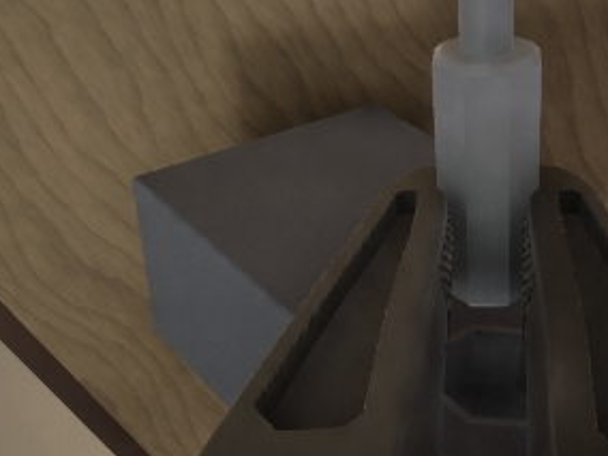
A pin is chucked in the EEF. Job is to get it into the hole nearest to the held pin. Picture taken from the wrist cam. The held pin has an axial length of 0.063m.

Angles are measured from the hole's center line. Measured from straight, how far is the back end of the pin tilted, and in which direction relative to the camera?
2°, away from the camera
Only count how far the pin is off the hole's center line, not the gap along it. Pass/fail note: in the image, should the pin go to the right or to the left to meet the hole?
To the right
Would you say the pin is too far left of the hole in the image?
Yes
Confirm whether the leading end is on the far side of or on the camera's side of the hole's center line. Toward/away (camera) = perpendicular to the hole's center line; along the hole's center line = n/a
far side
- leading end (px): (489, 283)
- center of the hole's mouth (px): (499, 372)
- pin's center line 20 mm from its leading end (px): (487, 144)
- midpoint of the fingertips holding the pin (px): (489, 207)
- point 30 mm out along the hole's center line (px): (526, 176)
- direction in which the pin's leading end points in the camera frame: [0.01, 0.84, 0.54]
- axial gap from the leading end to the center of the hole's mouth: 11 mm
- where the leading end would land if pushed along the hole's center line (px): (481, 345)
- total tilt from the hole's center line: 7°
